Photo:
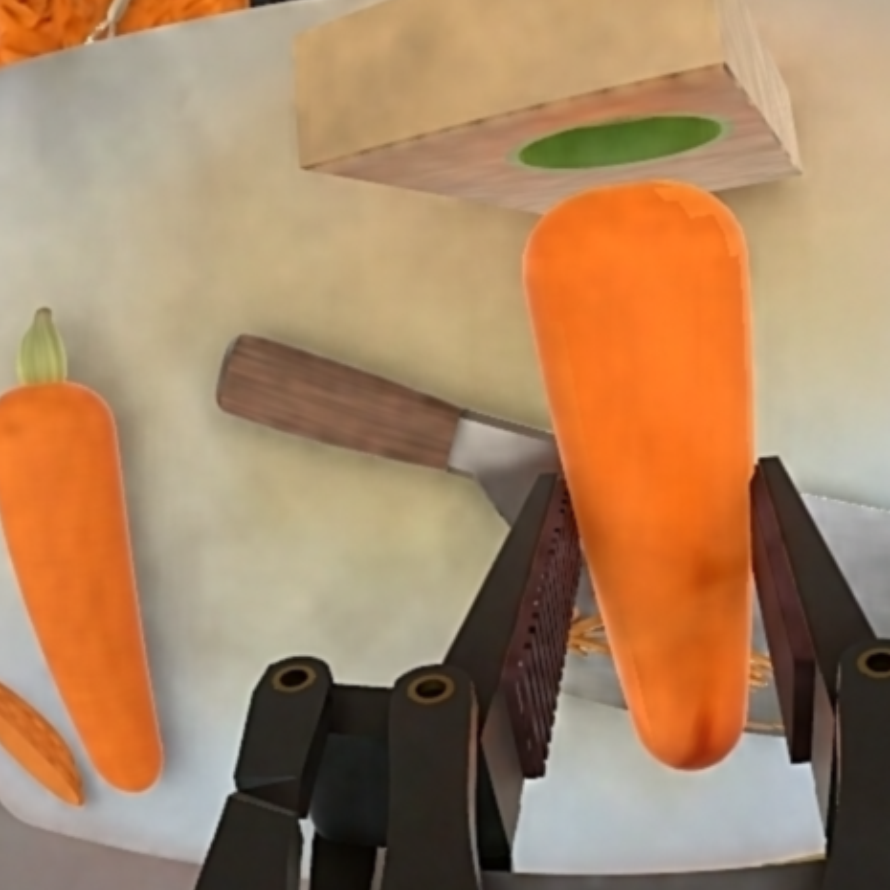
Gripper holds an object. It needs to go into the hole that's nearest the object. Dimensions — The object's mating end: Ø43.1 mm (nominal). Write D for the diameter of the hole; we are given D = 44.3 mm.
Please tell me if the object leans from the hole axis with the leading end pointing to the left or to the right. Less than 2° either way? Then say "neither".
neither
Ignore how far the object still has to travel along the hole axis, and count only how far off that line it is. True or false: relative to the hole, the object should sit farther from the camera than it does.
True
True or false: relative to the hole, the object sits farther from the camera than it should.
False
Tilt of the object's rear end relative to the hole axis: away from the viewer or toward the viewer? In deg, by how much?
Away, 8°
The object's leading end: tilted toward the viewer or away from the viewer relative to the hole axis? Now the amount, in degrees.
Toward, 8°
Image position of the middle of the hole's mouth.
[620, 144]
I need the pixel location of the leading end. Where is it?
[625, 184]
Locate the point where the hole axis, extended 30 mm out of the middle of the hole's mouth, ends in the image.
[640, 283]
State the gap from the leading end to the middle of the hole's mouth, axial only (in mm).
10 mm
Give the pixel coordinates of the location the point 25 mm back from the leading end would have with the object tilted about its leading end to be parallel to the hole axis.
[642, 306]
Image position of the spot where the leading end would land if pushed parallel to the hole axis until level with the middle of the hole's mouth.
[618, 136]
